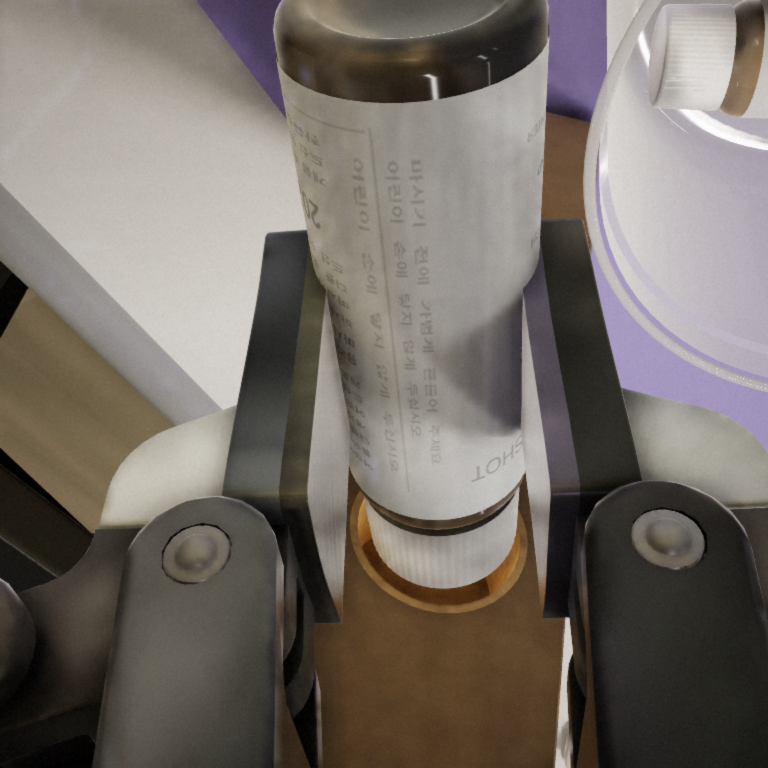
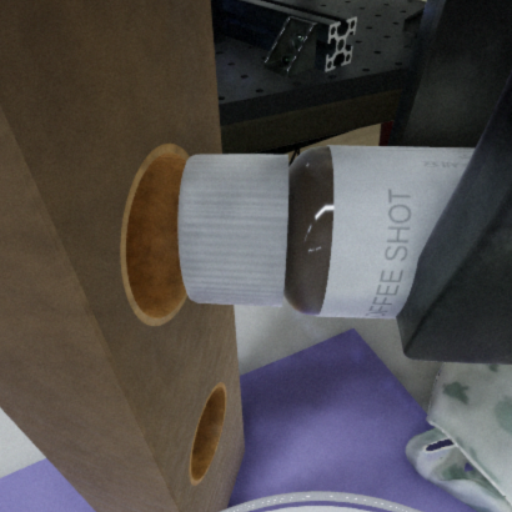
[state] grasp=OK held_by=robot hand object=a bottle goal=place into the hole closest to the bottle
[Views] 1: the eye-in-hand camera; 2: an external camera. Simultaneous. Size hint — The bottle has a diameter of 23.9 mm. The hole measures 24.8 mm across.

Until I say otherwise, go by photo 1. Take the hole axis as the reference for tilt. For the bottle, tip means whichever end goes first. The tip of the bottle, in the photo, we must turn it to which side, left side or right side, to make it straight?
left
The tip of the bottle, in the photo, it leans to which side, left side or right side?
right
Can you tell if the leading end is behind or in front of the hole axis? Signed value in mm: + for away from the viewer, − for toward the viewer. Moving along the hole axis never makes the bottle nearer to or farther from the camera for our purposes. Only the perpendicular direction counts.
-2
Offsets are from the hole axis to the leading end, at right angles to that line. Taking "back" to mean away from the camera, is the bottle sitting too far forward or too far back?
too far forward
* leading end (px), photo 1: (443, 528)
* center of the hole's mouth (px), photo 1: (439, 529)
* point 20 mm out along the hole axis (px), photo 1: (467, 451)
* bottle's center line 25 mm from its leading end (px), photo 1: (435, 412)
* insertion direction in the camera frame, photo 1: [-0.14, 0.65, 0.75]
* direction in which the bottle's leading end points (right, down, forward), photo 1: [0.09, 0.70, 0.71]
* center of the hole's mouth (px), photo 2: (170, 239)
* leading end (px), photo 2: (192, 231)
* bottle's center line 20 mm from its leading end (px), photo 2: (328, 235)
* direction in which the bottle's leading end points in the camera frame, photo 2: [-1.00, -0.03, 0.03]
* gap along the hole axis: 4 mm
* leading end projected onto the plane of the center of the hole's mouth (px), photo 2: (167, 227)
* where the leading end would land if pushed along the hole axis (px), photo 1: (438, 542)
